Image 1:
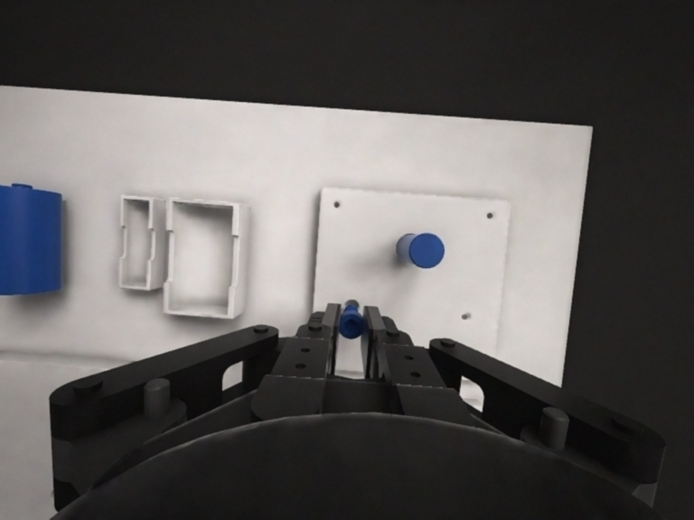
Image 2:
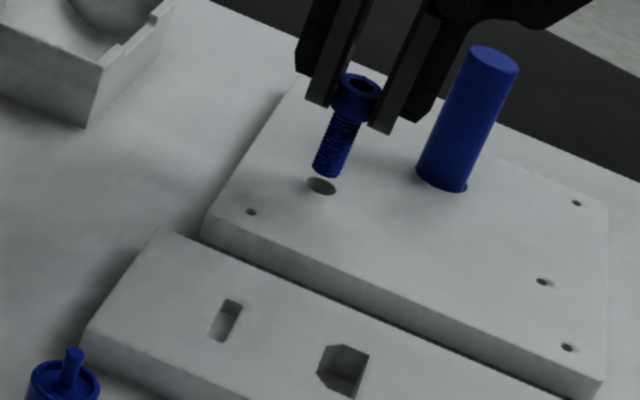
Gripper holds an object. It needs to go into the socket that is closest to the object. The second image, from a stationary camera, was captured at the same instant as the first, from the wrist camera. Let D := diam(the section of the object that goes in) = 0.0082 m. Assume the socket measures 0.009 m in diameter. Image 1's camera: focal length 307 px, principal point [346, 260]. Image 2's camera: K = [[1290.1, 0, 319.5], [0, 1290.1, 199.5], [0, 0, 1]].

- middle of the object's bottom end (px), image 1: [350, 311]
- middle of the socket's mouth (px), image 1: [351, 307]
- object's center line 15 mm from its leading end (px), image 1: [351, 319]
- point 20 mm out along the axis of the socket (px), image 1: [351, 315]
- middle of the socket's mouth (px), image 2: [320, 185]
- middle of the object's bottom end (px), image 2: [325, 170]
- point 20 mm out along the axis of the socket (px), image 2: [345, 126]
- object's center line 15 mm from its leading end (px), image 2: [344, 126]
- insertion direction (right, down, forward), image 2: [-0.34, 0.82, 0.46]
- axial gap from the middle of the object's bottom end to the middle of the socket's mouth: 5.8 mm
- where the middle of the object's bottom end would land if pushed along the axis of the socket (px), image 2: [318, 187]
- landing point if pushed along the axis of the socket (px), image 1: [350, 309]

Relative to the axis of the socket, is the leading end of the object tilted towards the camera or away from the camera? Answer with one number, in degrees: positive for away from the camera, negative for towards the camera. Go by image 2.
2

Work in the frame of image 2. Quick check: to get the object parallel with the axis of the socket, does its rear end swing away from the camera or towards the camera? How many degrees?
2° away

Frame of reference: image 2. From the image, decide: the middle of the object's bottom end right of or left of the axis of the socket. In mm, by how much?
0.4 mm left

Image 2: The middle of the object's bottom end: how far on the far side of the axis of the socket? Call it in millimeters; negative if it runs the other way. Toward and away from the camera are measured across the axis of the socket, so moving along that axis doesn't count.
-1.6

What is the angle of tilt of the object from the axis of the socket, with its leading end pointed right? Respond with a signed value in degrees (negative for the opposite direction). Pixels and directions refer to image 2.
-1
